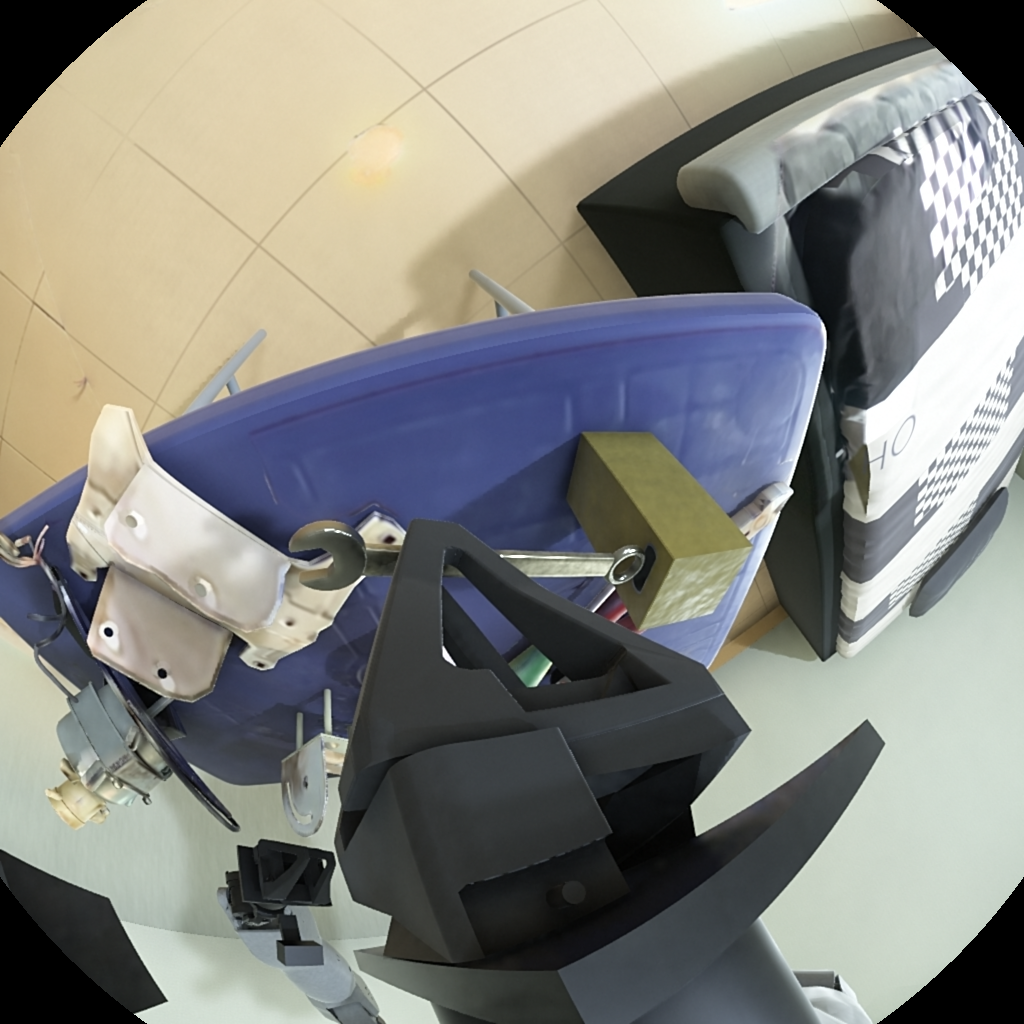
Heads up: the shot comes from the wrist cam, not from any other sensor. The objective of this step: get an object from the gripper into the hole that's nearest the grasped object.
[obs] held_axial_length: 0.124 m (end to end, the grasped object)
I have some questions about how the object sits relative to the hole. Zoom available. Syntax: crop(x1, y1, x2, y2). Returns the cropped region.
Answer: crop(480, 420, 720, 660)
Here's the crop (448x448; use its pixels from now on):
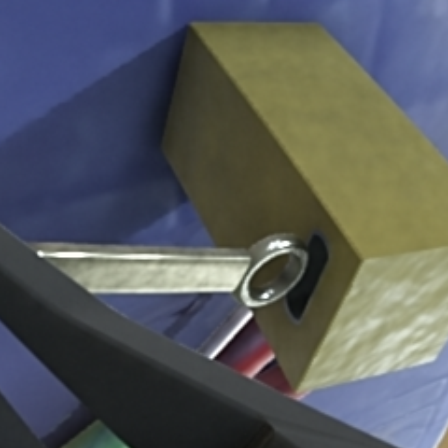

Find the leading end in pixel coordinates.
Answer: [300, 270]

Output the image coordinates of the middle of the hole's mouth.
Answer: [305, 277]

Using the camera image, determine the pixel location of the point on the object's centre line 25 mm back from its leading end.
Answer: [208, 270]

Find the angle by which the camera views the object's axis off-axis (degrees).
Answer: 44.0

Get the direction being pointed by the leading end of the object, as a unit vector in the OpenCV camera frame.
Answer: [0.87, 0.07, 0.48]

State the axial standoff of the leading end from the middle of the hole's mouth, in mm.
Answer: 1.1

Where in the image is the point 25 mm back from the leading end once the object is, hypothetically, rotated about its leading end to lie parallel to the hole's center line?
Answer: [192, 285]

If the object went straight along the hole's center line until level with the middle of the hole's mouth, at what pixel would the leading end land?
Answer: [305, 269]

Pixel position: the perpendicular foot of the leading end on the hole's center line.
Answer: [301, 278]

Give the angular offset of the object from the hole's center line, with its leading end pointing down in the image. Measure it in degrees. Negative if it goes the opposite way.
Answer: 5.2

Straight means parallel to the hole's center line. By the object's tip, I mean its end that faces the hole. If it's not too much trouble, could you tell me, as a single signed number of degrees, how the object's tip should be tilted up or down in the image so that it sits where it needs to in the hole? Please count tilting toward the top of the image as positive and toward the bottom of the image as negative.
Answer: +5.2°

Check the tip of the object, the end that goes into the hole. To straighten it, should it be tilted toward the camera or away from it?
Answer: Toward the camera

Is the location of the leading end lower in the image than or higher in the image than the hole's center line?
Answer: higher

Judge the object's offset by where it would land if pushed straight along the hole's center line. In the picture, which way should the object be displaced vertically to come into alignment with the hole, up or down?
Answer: Down
